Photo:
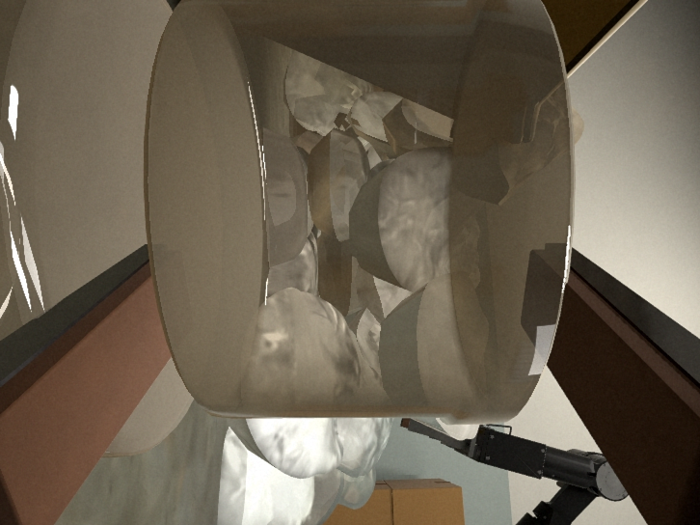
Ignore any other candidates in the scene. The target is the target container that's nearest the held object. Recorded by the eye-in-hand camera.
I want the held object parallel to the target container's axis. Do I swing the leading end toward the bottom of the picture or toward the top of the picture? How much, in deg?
0.3° up
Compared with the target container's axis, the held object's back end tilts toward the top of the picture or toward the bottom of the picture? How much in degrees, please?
0.3° up
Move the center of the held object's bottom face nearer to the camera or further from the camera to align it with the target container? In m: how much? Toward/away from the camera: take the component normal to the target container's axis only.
0.010 m nearer
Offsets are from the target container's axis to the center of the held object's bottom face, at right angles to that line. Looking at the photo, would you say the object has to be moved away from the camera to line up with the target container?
No
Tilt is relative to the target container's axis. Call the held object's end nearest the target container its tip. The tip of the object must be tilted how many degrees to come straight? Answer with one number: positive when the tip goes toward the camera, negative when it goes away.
+1.7°
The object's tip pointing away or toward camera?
away
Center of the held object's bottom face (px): [226, 216]
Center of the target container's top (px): [167, 216]
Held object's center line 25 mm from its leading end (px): [333, 215]
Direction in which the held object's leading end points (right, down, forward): [-1.00, 0.01, -0.03]
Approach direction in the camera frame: [-1.00, 0.01, -0.06]
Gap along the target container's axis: 0.010 m
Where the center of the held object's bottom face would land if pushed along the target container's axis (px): [183, 216]
